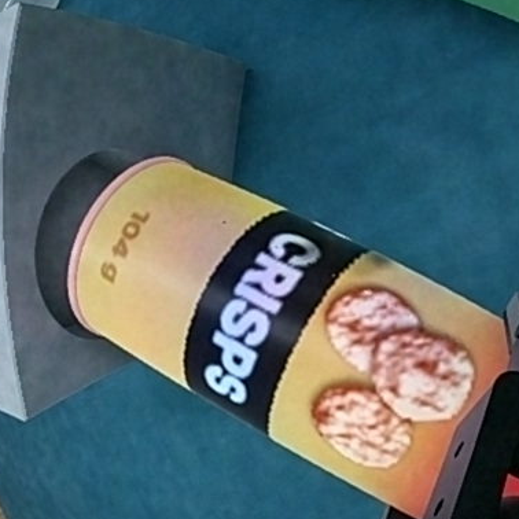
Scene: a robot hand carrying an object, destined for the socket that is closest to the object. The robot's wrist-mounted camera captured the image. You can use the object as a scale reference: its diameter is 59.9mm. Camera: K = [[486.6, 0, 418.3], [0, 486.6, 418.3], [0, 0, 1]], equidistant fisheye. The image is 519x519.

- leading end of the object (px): [138, 247]
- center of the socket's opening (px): [110, 244]
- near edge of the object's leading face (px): [72, 244]
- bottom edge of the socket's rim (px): [101, 339]
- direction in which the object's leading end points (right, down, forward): [-0.88, -0.48, -0.03]
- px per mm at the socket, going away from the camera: 2.1
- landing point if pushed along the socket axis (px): [111, 244]
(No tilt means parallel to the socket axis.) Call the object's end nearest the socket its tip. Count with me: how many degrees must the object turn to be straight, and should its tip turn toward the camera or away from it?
5 degrees, away from the camera.
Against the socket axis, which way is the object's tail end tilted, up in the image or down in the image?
down
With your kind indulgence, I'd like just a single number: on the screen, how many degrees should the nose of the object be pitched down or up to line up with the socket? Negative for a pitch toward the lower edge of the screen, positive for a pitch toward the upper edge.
-17°
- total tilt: 17°
